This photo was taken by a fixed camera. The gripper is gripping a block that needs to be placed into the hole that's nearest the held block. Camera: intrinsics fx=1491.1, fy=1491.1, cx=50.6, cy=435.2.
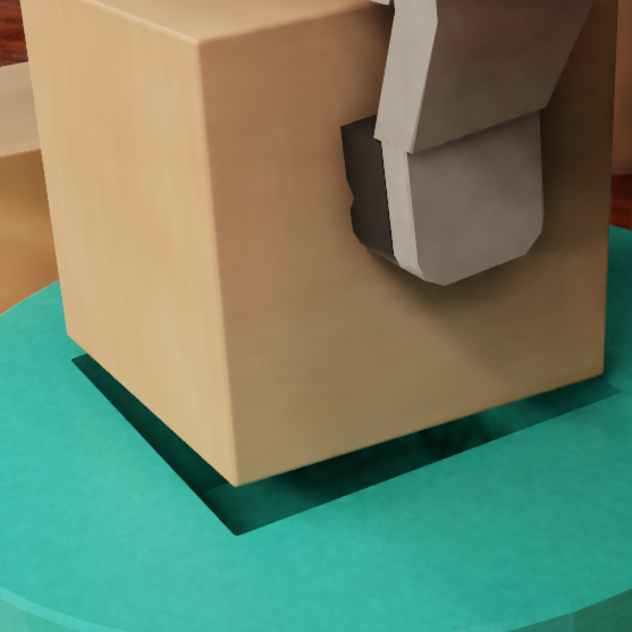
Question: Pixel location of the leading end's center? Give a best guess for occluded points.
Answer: [314, 354]
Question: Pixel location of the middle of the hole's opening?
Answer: [322, 374]
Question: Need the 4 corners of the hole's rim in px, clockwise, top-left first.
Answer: [69, 359], [388, 252], [623, 392], [235, 536]
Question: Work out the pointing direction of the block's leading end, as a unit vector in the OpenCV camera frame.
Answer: [0.12, 0.88, 0.45]
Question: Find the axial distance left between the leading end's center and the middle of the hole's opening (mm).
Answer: 3.7
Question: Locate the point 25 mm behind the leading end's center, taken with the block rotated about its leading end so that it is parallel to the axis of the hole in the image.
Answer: [298, 202]
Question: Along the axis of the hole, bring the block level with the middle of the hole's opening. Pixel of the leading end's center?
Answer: [316, 375]
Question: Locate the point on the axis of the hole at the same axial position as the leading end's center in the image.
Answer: [320, 353]
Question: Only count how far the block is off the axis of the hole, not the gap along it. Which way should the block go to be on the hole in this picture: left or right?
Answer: right
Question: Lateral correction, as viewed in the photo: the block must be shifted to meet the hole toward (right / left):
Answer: Right
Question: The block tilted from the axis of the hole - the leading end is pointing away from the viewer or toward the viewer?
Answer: Toward
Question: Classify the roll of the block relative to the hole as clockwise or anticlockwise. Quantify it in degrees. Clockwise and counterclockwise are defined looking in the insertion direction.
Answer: 1 deg anticlockwise
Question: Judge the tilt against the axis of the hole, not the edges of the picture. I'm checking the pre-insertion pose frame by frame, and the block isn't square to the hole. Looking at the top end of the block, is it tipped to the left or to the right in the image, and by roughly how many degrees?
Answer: To the right, about 3°
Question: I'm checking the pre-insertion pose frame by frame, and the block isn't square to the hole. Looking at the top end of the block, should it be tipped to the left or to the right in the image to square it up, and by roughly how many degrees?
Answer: To the left, about 3°
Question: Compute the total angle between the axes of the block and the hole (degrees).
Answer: 4
